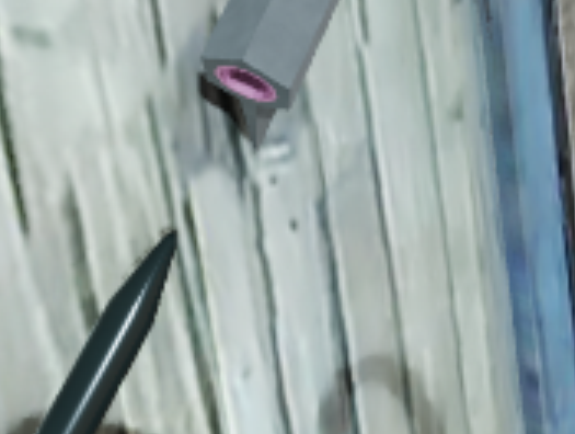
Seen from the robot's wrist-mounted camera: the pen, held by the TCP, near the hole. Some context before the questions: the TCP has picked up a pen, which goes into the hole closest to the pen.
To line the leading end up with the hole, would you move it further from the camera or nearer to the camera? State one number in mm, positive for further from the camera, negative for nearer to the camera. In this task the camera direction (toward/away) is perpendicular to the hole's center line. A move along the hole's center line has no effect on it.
3.1
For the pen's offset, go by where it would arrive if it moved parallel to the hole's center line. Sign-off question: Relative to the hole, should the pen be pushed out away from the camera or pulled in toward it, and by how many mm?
Out away from the camera, 3.1 mm
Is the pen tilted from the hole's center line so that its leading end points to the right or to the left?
Right
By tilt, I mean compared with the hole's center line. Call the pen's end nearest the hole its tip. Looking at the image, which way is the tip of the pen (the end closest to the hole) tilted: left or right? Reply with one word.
right
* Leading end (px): (176, 228)
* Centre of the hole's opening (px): (245, 84)
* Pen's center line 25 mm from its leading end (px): (93, 380)
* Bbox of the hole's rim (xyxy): [219, 68, 272, 99]
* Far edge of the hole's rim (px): (241, 93)
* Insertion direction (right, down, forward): [0.43, -0.89, 0.19]
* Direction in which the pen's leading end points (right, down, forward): [0.48, -0.87, 0.11]
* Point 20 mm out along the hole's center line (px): (193, 194)
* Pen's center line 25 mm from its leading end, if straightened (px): (101, 387)
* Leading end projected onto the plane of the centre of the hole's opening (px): (247, 77)
